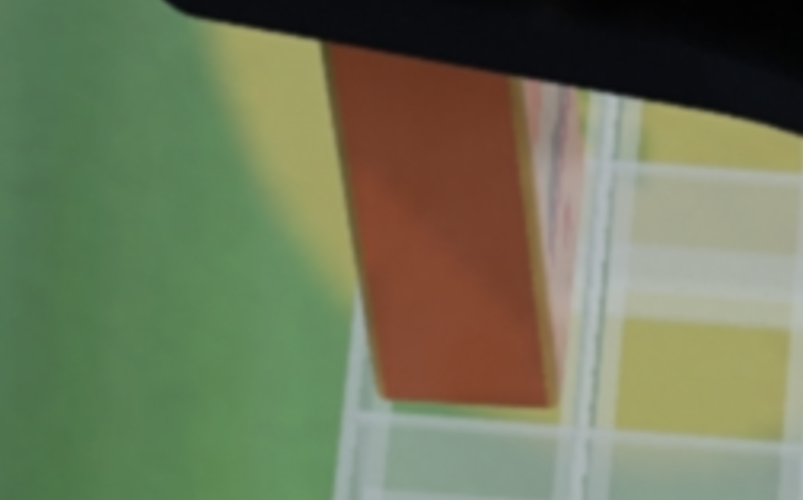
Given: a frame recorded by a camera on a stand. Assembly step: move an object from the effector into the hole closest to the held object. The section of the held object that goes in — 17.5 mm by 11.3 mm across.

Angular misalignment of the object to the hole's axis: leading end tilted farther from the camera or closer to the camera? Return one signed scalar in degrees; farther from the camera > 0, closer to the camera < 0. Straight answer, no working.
+4
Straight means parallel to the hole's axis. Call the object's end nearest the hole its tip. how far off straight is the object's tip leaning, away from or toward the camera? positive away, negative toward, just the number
+4°
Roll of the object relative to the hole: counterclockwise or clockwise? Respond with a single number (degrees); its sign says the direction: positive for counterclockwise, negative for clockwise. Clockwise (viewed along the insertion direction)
-2
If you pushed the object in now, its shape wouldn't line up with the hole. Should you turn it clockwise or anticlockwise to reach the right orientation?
Turn it anticlockwise.
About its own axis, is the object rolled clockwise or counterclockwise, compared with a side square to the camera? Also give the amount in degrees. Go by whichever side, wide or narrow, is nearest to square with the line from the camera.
12° clockwise
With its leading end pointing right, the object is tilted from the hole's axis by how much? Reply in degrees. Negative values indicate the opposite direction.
+4
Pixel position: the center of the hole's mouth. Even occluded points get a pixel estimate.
(480,287)
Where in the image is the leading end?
(481,282)
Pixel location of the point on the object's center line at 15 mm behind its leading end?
(465,162)
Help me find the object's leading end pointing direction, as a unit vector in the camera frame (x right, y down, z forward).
[0.06, 0.49, 0.87]
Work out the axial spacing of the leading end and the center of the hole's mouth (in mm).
1
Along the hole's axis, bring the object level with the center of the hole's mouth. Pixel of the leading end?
(481,295)
